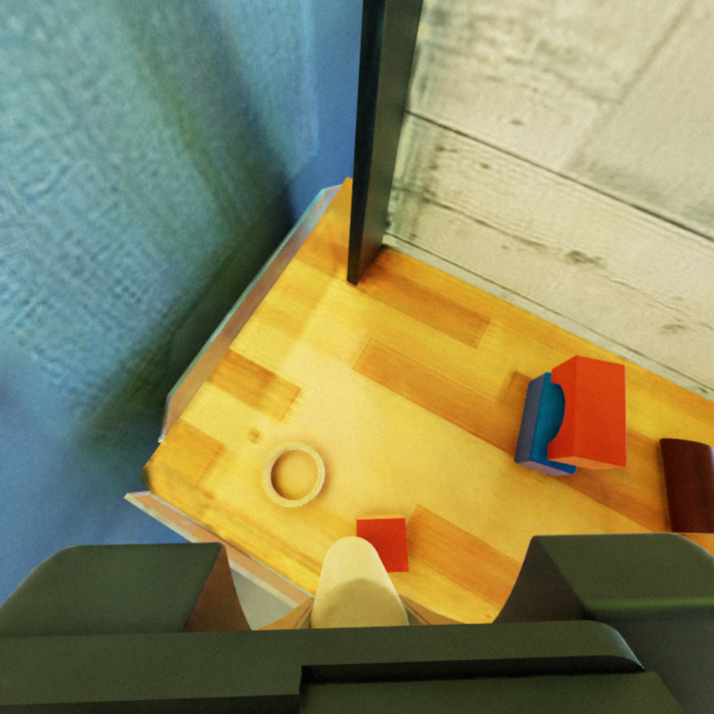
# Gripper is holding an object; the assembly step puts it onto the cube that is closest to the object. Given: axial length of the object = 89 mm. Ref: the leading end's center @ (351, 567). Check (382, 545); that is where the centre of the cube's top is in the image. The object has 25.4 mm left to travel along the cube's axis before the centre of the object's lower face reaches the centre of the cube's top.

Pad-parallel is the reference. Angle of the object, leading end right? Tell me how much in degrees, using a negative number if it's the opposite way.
0
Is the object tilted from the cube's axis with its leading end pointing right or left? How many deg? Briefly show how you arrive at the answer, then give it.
Leading end at (351, 567)
50 mm back along its center line: (355, 595)
If it were straight, that would be at (353, 593)
The difference has a component of 1.2 px right
At about 2.65 px/mm, that's 1.2 / 2.65 = 0.5 mm
Its rear end leans asin(0.5 / 50) = 1° that way, so its leading end points left
So: Left, 1°
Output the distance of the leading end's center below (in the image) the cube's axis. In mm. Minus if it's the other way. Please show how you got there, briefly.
Leading end at (351, 567), cube at (382, 545)
Gap along the axis ≈ 25.4 mm
Pushed straight on, it lands at (351, 558)
Its miss has a component of 13.4 px toward the bottom of the picture
Scale that way ≈ 1.96 px/mm
Offset = 13.4 / 1.96 = 6.8 mm
So: +6.8
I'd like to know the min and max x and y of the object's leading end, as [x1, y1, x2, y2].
[323, 536, 380, 600]
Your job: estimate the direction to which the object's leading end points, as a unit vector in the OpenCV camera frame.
[-0.04, 0.30, 0.95]
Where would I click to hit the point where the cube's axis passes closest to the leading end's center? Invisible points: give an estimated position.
(386, 552)
